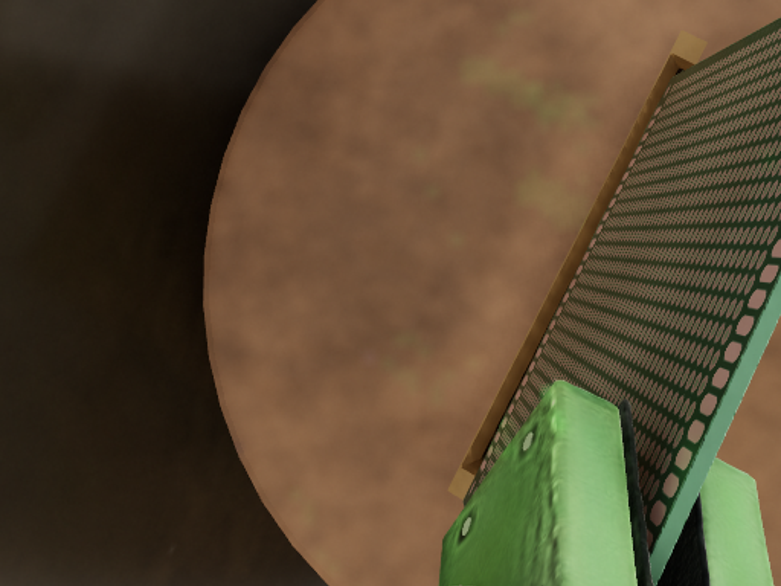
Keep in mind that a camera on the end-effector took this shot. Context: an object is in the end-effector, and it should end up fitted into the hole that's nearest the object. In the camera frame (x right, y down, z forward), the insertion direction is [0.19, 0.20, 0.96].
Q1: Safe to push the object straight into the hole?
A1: No. Tilt the object's tail end 17 deg left and 3 deg up in the image, pivoting on its leading end. Move the object 4.2 mm up in the image. Then slide it straight in.
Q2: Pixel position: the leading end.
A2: x=574, y=285
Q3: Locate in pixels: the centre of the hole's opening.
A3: x=579, y=263
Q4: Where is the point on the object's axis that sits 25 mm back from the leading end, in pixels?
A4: x=596, y=290
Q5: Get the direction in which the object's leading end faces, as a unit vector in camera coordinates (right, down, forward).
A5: [-0.11, 0.15, 0.98]
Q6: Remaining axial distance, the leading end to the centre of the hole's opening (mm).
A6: Can't tell exactly when looking along the axis: roughly 0 to 26 mm. A look from the side would help.
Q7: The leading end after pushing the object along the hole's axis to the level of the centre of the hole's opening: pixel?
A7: x=585, y=286
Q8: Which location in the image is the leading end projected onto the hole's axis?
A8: x=567, y=260
